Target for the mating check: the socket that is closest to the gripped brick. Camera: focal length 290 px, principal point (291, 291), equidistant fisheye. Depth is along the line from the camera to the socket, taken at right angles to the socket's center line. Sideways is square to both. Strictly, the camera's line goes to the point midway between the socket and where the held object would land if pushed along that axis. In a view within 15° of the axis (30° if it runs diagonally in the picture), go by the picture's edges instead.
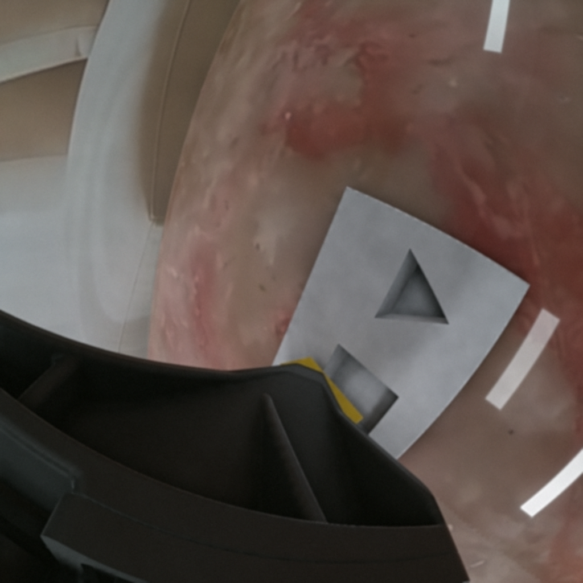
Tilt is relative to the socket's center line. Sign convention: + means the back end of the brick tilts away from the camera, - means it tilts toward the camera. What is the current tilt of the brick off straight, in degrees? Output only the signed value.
-10.9
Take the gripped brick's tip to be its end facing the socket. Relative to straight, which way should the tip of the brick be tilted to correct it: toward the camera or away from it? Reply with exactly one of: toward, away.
toward
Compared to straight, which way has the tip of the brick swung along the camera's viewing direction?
Away from the camera
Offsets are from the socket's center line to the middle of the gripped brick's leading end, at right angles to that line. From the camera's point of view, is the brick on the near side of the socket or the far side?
The far side.
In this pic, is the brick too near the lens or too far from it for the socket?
Too far
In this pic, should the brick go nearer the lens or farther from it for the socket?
Nearer
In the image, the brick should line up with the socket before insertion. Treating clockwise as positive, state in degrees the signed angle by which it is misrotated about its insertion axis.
+8.4°
